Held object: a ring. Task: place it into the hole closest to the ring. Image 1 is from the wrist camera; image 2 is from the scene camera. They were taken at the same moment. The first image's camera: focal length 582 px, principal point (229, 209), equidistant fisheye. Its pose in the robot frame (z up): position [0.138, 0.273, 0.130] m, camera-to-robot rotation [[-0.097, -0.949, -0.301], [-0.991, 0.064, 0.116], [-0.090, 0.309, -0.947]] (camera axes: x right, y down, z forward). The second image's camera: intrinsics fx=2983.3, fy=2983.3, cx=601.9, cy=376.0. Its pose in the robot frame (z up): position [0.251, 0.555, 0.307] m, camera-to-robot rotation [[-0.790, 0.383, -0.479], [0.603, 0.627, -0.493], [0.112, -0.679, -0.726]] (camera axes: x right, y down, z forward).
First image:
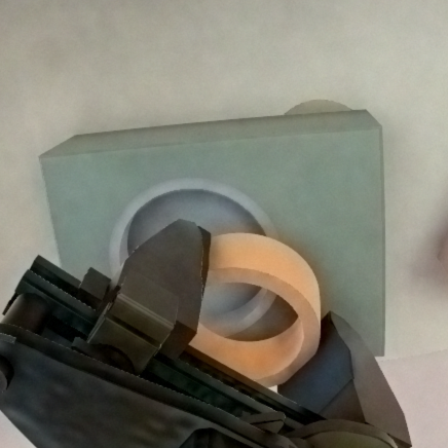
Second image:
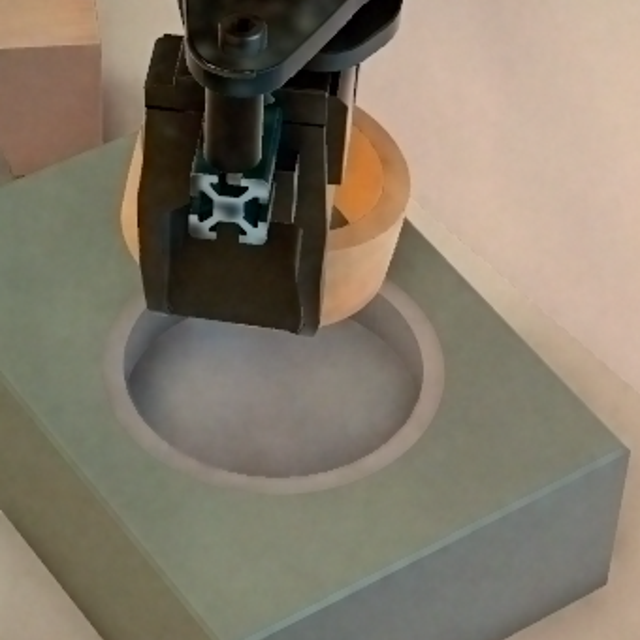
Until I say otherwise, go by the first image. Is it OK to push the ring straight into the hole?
Not yet. Swing the ring's tail end 11 deg toward the camera, pivoting on its leading end. Shift the ring 15.7 mm left. Then push it straight in.
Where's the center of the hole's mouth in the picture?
(194, 263)
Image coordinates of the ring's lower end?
(244, 297)
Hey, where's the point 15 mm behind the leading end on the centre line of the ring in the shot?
(238, 333)
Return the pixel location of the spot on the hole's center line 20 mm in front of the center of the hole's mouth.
(183, 294)
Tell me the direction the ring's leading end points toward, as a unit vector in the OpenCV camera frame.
[0.11, -0.48, 0.87]
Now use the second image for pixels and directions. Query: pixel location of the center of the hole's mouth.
(274, 364)
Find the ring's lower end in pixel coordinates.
(255, 236)
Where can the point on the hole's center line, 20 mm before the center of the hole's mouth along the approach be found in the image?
(278, 270)
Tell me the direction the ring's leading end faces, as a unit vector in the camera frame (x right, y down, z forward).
[-0.28, 0.71, 0.65]
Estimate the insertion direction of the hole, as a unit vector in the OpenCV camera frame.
[-0.11, 0.68, 0.73]
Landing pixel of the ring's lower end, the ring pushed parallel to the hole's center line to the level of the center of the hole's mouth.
(253, 290)
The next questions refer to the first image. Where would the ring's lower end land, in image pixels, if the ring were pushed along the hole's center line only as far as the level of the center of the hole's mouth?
(246, 279)
